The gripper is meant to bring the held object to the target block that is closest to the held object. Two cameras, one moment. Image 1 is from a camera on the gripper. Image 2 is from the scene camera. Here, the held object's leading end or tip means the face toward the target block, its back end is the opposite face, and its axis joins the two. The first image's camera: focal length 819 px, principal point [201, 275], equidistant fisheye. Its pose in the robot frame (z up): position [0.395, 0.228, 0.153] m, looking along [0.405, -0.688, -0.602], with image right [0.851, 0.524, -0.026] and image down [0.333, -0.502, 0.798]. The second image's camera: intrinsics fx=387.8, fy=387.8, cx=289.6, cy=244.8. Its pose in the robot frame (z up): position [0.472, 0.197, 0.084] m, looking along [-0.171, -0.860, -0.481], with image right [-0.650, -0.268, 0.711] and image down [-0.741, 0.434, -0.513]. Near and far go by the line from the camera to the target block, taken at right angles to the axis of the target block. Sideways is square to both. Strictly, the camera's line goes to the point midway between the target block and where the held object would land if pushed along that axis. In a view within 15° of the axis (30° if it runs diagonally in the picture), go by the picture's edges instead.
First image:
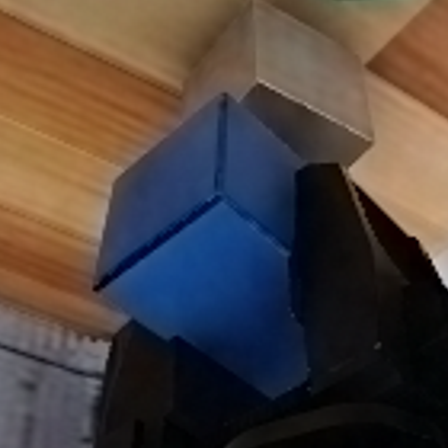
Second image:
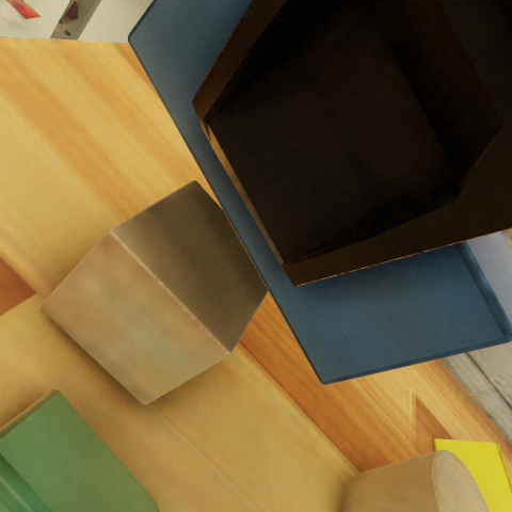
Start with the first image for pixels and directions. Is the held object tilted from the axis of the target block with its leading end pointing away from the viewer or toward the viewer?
Away
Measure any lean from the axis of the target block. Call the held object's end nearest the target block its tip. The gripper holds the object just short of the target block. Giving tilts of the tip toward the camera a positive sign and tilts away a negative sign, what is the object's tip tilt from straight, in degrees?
-8°
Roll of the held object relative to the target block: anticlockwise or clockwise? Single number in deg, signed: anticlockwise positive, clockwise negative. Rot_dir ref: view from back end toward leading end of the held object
-13
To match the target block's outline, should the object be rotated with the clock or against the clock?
against
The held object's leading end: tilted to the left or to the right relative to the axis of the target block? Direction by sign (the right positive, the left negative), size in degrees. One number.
0
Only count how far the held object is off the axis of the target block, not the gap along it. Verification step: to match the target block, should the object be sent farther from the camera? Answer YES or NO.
NO
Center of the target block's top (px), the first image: [275, 157]
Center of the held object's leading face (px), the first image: [279, 230]
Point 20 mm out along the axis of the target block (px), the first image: [279, 232]
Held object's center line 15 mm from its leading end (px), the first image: [281, 286]
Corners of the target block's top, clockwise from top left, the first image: [256, 78], [379, 144], [291, 224], [174, 171]
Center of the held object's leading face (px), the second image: [272, 197]
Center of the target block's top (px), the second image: [211, 255]
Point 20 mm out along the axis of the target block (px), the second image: [281, 198]
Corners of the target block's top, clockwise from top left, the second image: [106, 228], [195, 176], [282, 273], [232, 358]
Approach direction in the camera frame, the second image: [-0.71, 0.51, 0.48]
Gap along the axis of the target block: 18.0 mm
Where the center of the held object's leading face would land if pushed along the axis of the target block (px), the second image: [210, 248]
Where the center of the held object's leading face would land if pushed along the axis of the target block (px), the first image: [276, 163]
